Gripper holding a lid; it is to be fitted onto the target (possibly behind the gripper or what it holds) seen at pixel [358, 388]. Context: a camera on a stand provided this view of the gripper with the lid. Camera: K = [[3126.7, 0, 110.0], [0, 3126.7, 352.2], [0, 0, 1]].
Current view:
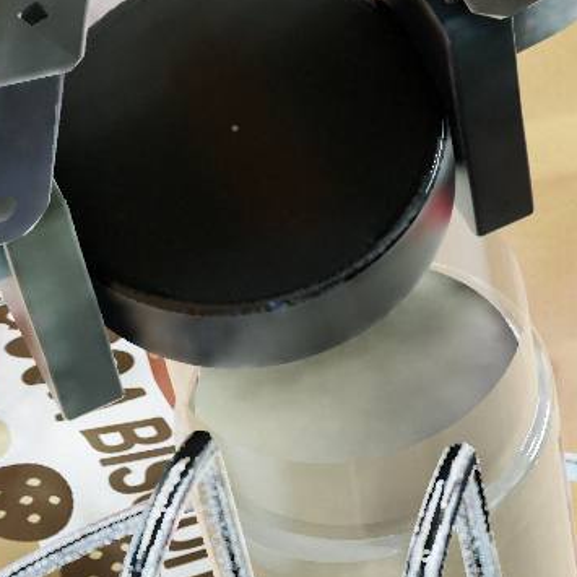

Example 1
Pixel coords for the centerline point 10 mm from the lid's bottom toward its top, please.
(237, 141)
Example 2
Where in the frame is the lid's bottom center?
(250, 191)
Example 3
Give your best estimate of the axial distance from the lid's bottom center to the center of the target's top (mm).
22.4 mm
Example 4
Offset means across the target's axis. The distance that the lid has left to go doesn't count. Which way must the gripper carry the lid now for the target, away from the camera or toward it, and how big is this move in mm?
Toward the camera, 12.3 mm.
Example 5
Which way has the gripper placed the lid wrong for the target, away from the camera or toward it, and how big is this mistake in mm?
Away from the camera, 12.3 mm.
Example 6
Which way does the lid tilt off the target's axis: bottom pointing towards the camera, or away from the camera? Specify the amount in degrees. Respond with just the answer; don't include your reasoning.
Away, 10°
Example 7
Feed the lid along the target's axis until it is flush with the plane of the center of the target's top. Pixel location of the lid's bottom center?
(280, 320)
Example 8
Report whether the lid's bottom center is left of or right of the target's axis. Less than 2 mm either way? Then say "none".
Left
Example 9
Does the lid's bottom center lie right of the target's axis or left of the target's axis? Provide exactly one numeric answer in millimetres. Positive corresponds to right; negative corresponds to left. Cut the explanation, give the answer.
-6.9
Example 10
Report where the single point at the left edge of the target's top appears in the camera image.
(195, 425)
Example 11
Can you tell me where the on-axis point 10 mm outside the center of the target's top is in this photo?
(346, 332)
